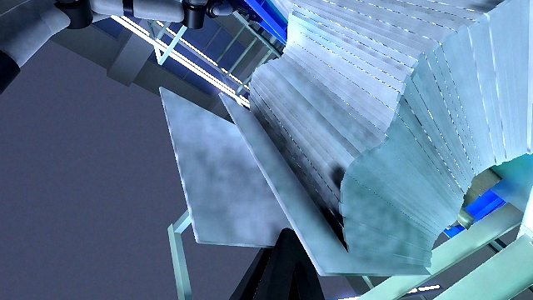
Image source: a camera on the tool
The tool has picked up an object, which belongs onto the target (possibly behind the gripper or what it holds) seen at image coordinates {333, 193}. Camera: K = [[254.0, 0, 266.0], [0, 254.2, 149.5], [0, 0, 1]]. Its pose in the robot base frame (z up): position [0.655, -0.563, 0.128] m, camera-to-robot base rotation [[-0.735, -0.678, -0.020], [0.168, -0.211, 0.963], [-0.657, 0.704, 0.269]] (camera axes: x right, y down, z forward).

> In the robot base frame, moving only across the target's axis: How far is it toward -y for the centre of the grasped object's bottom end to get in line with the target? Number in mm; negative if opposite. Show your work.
Move toward the bottom of the picture ≈ 35.1 mm, along [-0.98, -0.22, 0.00]
Move further from the camera ≈ -1.7 mm, along [-0.22, 0.98, 0.00]
y: 35.1 × -0.22 + -1.7 × 0.98 = -9.4 mm
Answer: +9.4
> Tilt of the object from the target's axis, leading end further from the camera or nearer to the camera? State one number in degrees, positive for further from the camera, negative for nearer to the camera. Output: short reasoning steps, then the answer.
Leading end at (272, 177)
10 mm back along its center line: (263, 186)
If it were straight, that would be at (263, 187)
The difference has a component of 0.1 px further from the camera
At about 0.55 px/mm, that's 0.1 / 0.55 = 0.2 mm
Its rear end leans asin(0.2 / 10) = 1° that way, so its leading end points nearer to the camera
Answer: -1
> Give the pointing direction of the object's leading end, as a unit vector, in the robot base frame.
[0.00, -0.03, -1.00]
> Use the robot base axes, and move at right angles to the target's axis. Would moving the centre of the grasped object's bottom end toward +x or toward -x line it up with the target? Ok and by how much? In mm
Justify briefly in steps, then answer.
Move toward the bottom of the picture ≈ 35.1 mm, along [-0.98, -0.22, 0.00]
Move further from the camera ≈ -1.7 mm, along [-0.22, 0.98, 0.00]
x: 35.1 × -0.98 + -1.7 × -0.22 = -34.0 mm
Answer: 34.0 mm -x
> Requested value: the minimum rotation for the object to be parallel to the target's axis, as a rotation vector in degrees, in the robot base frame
[2, 0, 0]
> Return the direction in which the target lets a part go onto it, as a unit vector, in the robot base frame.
[0.00, 0.00, -1.00]
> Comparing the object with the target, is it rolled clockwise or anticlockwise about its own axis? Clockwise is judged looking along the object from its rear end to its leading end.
clockwise
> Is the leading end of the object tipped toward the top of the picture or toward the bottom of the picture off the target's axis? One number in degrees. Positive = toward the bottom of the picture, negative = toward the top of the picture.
+1
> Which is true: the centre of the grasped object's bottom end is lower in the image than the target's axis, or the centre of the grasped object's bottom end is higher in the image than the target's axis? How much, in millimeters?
35.1 mm higher
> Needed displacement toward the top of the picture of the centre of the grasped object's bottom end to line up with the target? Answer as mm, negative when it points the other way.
-35.1
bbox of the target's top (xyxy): [217, 93, 429, 278]
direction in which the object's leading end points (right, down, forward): [0.66, -0.70, -0.29]
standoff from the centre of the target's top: 22.8 mm
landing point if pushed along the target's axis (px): (295, 154)
